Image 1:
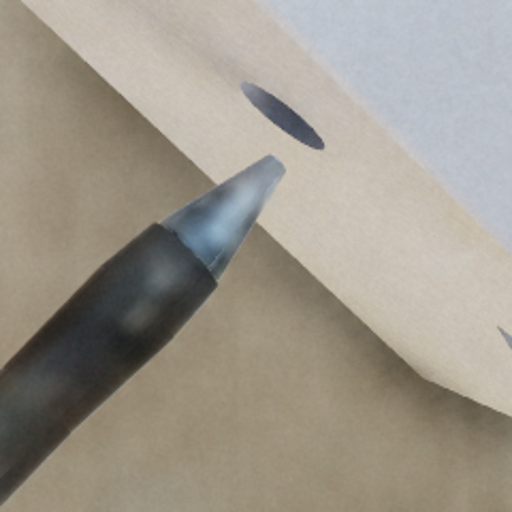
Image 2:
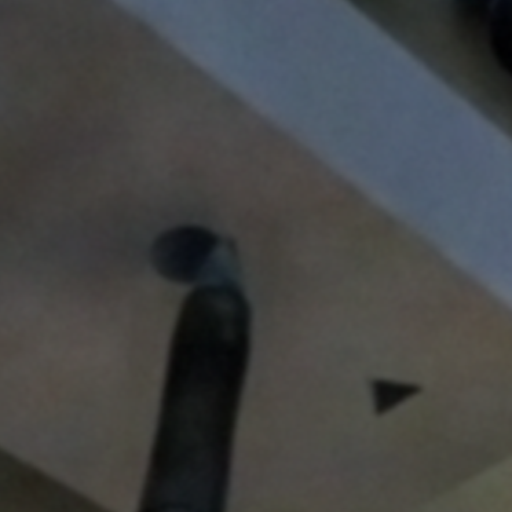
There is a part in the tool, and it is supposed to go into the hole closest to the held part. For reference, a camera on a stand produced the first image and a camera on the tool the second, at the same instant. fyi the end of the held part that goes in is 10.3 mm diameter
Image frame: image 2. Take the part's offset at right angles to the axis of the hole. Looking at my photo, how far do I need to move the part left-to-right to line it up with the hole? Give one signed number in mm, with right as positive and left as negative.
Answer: -5.3 mm

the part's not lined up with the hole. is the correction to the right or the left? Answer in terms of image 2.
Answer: to the left

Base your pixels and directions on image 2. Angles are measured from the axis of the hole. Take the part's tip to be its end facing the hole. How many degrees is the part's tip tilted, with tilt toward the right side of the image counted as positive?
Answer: 6°

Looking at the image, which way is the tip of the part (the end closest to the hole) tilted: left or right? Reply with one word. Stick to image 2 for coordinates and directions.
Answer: right

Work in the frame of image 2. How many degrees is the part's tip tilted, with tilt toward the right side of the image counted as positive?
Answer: 6°

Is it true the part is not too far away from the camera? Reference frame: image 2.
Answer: Yes

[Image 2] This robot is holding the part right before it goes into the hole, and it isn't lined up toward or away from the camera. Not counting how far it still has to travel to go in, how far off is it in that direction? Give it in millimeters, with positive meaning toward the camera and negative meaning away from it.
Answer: +8.5 mm

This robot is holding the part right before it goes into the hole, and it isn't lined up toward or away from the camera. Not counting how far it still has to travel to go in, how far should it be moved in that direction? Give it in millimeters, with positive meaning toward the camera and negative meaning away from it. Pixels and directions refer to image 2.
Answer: -8.5 mm
